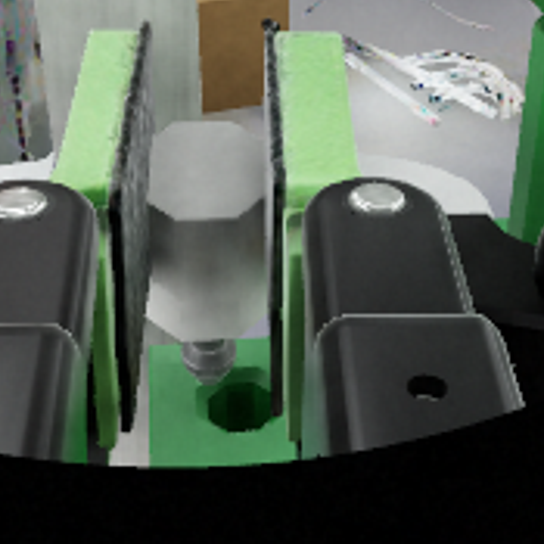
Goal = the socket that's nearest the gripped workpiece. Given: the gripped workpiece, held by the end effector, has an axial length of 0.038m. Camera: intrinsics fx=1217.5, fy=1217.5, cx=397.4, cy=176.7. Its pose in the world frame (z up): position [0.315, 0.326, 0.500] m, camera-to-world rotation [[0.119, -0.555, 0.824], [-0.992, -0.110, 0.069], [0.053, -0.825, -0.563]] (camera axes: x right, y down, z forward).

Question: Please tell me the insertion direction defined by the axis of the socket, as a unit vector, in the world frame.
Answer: [0.00, 0.00, -1.00]
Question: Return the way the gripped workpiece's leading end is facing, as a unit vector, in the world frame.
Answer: [0.16, 0.06, -0.98]
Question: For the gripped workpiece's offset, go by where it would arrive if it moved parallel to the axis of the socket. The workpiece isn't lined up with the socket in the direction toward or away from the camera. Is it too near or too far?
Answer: Too far
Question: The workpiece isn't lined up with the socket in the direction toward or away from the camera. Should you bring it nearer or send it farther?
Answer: Nearer
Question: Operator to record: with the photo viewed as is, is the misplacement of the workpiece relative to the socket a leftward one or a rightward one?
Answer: Leftward
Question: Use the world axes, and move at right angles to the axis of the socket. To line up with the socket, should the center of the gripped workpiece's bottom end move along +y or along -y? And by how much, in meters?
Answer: 0.0044 m -y
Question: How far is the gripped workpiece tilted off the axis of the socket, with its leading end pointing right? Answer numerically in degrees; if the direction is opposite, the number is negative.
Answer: -1
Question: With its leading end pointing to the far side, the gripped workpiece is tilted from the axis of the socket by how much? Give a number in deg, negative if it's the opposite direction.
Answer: 10
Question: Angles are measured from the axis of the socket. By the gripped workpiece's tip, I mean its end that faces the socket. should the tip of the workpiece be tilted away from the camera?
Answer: no
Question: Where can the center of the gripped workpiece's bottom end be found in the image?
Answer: [209, 374]
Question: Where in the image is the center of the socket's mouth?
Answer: [241, 398]
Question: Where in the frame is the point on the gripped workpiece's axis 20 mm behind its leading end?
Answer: [207, 274]
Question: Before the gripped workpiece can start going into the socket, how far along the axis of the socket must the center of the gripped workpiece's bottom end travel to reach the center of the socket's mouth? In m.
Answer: 0.0028 m
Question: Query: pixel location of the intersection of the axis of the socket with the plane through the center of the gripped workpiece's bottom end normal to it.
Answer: [241, 383]
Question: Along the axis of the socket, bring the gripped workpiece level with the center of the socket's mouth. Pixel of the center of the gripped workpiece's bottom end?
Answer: [210, 390]
